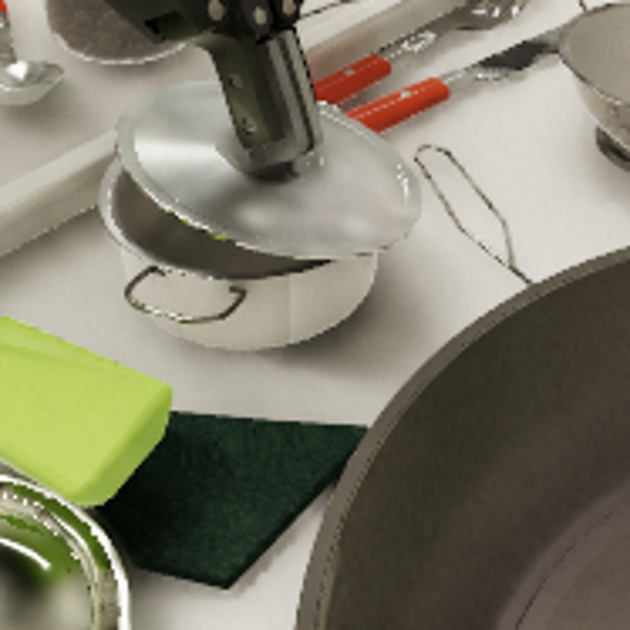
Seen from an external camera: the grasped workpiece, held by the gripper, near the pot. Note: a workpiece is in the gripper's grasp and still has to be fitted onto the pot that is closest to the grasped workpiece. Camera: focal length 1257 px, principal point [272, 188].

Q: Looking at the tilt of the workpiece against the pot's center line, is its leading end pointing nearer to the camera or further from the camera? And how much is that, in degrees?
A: Nearer, 3°
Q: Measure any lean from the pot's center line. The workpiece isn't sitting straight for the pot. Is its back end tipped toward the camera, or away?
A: Away
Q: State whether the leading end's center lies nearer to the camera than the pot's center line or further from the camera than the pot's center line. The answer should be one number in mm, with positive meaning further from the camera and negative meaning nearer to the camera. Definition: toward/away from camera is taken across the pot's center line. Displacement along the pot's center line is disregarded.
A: -16
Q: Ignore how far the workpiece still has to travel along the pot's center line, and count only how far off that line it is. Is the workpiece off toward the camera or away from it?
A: toward
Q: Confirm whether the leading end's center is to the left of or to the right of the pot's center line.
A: Right
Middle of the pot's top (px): [246, 185]
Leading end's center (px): [269, 165]
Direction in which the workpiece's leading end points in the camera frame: [-0.24, 0.82, 0.51]
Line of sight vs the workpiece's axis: 60°
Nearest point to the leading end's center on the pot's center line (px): [243, 140]
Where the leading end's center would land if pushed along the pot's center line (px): [272, 210]
